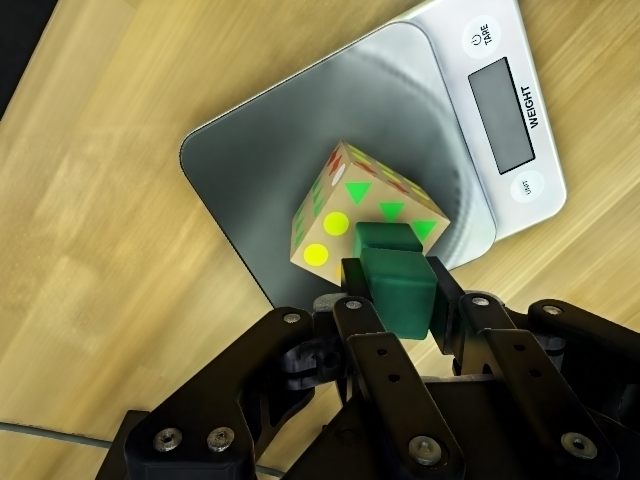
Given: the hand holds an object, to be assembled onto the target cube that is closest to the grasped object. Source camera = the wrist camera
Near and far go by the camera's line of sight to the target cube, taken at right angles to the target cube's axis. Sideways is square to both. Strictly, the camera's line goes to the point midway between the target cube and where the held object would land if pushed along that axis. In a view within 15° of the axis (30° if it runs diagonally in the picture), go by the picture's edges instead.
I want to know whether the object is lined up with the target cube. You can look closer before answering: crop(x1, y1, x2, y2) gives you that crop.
crop(310, 200, 470, 360)
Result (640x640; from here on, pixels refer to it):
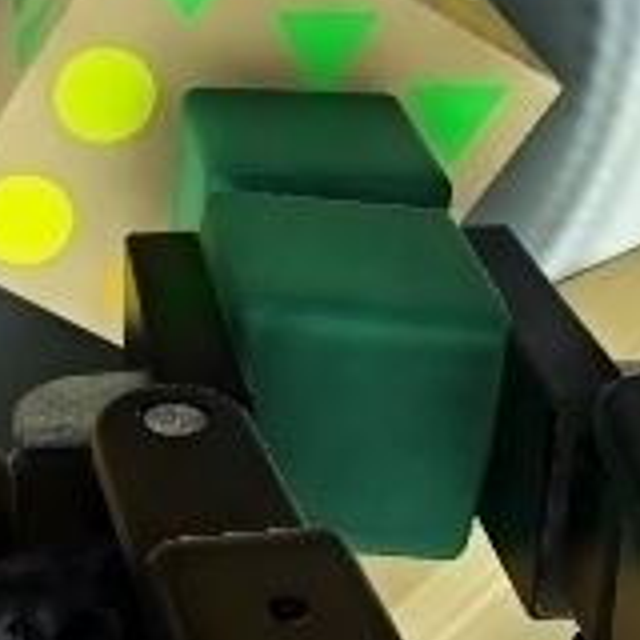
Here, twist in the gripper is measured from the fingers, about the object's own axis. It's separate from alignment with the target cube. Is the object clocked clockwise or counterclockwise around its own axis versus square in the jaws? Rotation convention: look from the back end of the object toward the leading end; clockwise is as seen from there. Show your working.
Across its leading end, its midline runs from (185, 294) to (427, 315)
Square in the fingers, that would run from (183, 308) to (430, 301)
So it's rolled about 7° clockwise
Final answer: clockwise
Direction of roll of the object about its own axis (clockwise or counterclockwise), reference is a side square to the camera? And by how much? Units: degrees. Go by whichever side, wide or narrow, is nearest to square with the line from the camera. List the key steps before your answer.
Across its leading end, its midline runs from (185, 294) to (427, 315)
Square to the camera, that would run from (190, 346) to (425, 262)
So it's rolled about 28° clockwise
Final answer: 28 degrees clockwise
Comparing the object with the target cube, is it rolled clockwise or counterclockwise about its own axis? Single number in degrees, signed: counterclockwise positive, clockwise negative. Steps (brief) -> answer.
Across its leading end, its midline runs from (185, 294) to (427, 315)
Matched to the target cube, that would run from (184, 301) to (429, 308)
So it's rolled about 4° clockwise
Final answer: -4
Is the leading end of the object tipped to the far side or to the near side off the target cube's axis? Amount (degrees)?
0 degrees
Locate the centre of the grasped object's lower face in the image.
(307, 305)
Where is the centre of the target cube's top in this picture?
(320, 288)
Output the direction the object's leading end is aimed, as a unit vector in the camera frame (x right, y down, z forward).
[-0.03, -0.40, 0.91]
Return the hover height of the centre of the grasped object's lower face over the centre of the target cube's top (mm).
2.9
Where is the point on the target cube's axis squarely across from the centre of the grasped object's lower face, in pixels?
(325, 302)
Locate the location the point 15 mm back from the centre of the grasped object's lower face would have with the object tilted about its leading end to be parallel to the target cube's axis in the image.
(336, 382)
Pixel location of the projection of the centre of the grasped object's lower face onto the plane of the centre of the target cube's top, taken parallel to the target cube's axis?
(302, 291)
